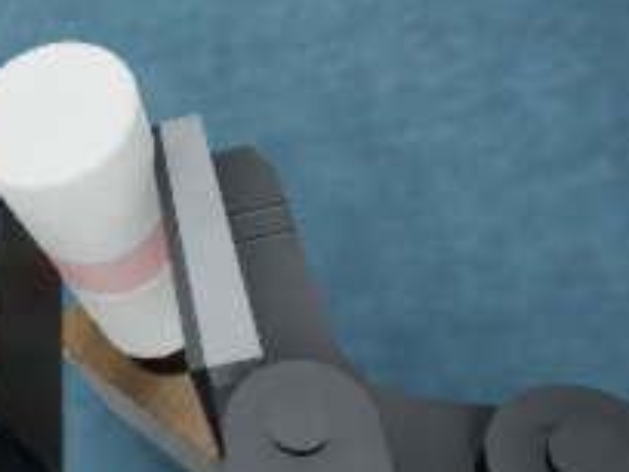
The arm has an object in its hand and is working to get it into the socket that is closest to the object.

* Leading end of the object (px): (152, 308)
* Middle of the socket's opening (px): (170, 322)
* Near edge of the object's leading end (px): (173, 354)
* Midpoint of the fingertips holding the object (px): (100, 227)
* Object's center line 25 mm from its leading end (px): (122, 250)
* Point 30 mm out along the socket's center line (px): (138, 249)
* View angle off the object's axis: 24°
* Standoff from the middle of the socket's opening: 13.8 mm
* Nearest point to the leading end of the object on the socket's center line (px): (157, 292)
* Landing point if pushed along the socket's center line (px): (166, 337)
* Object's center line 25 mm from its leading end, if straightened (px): (119, 239)

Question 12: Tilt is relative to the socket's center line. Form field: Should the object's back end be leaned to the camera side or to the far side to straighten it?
The back end should be leaned 5° to the far side.

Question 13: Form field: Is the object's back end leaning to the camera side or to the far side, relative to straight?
The back end leans 5° to the camera side.

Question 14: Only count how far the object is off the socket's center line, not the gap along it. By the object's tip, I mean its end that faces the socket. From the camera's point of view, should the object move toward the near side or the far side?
Toward the far side.
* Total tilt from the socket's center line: 5°
